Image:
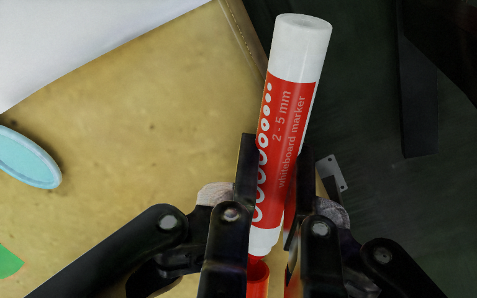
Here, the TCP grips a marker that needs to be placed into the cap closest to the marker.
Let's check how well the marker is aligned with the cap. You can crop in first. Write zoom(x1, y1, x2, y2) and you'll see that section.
zoom(210, 198, 310, 298)
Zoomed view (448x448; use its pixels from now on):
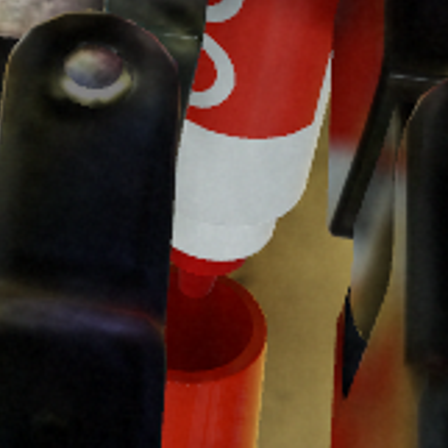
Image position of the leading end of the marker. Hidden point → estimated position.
(194, 286)
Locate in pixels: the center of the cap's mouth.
(185, 320)
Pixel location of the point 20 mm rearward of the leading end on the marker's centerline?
(226, 135)
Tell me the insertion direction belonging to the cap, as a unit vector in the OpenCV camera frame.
[-0.07, 0.87, 0.48]
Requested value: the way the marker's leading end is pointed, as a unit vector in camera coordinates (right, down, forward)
[-0.13, 0.85, 0.51]
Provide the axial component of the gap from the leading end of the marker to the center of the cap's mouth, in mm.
2.7 mm
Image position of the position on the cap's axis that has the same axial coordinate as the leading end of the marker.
(187, 300)
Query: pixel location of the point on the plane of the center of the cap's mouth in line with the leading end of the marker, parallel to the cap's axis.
(192, 305)
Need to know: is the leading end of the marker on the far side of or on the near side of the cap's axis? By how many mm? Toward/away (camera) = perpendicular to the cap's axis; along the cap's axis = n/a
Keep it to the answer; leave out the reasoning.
far side, 2.2 mm
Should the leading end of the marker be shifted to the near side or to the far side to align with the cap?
near side
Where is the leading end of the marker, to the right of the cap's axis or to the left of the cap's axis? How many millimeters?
right, 0.6 mm
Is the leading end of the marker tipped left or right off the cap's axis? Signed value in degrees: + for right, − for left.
-4
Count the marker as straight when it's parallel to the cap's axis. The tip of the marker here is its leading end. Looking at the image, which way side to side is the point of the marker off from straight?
Left
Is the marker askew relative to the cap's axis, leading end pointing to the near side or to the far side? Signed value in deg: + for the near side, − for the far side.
-2
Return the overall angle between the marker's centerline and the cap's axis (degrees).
4°
